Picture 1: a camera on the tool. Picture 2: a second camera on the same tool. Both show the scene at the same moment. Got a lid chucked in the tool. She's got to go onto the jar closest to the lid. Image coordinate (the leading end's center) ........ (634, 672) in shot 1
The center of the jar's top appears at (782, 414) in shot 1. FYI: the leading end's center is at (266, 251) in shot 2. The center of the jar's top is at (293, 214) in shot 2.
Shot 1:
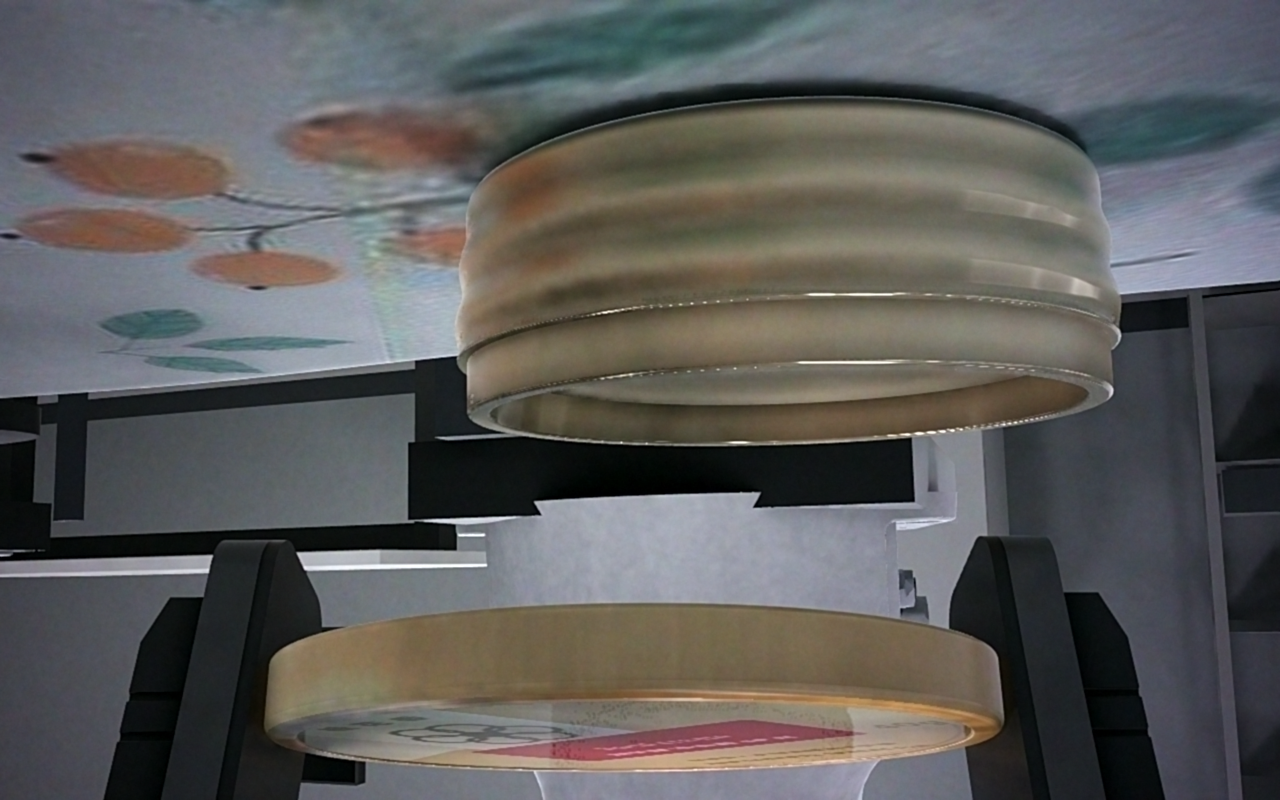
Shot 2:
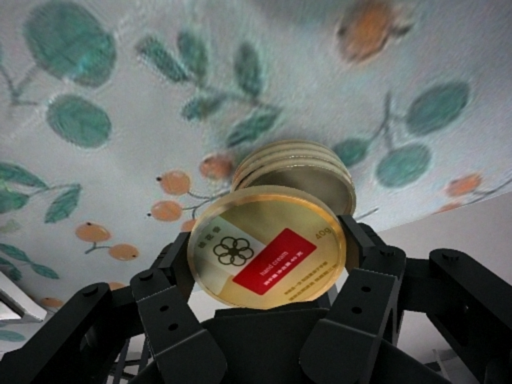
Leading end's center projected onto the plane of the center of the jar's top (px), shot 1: (629, 409)
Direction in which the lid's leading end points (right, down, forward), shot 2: [-0.02, -0.51, 0.86]
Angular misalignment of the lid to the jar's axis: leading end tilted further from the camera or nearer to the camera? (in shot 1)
Further
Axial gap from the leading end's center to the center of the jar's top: 28.1 mm
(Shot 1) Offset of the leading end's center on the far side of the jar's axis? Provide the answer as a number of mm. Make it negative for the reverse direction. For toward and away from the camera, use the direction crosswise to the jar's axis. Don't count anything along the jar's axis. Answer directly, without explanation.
-8.4
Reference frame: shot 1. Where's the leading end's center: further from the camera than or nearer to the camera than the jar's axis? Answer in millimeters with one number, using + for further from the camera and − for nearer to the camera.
-8.4
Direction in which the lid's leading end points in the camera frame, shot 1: [-0.01, -0.94, 0.35]
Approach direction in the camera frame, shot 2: [-0.06, -0.69, 0.72]
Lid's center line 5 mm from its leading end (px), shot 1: (634, 720)
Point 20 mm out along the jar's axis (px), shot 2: (299, 242)
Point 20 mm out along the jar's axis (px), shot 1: (788, 590)
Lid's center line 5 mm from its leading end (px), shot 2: (267, 258)
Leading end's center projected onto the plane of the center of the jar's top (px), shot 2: (262, 209)
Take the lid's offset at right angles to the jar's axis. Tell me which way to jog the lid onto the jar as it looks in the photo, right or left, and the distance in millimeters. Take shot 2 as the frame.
Right, 17.1 millimeters
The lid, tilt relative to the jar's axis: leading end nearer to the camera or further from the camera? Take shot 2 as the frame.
Further
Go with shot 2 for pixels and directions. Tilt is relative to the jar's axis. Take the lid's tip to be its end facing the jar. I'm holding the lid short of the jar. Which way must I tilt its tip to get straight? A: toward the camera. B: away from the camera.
A
